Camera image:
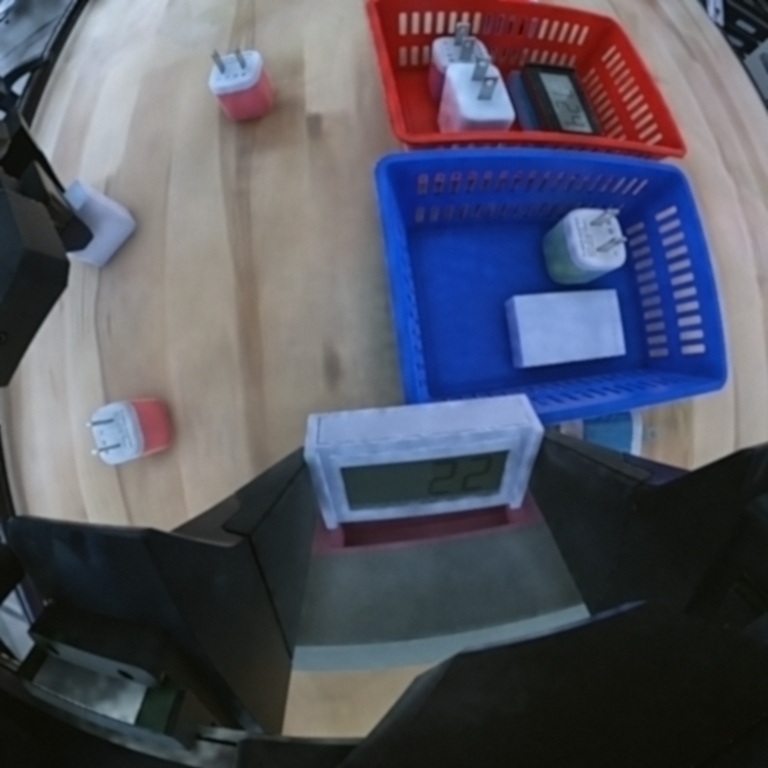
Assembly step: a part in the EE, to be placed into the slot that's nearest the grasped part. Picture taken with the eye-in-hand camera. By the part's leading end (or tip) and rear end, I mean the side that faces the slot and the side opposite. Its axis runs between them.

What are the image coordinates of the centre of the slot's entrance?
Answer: (426, 513)

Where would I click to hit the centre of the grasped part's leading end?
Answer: (423, 501)

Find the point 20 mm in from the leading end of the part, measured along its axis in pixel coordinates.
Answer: (423, 458)

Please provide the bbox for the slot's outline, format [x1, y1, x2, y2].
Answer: [330, 477, 527, 548]

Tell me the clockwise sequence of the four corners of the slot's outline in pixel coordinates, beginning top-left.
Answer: (332, 502), (510, 477), (527, 520), (330, 548)

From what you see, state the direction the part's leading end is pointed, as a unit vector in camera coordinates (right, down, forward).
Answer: [0.06, 0.79, 0.60]

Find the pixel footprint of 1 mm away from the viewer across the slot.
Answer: 2.3

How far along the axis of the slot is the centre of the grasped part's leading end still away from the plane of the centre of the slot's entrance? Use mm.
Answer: 9.8 mm

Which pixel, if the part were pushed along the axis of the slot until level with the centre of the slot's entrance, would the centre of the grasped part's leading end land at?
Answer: (424, 520)

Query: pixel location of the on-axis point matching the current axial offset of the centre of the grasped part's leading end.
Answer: (424, 494)

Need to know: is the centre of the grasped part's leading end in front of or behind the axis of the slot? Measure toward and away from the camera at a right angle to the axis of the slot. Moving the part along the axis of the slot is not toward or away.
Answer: in front

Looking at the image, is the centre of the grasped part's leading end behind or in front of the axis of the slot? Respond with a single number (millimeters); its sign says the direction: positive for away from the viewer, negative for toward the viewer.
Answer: -2.9

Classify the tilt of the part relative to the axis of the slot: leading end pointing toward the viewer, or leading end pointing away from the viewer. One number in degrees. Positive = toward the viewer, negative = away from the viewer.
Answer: -5

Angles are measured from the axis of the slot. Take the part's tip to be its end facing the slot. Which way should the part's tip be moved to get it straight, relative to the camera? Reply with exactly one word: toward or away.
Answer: toward

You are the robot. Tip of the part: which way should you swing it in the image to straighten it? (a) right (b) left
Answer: a

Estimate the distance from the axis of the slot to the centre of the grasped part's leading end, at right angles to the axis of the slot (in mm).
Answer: 3.0 mm

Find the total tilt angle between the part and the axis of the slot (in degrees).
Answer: 6°
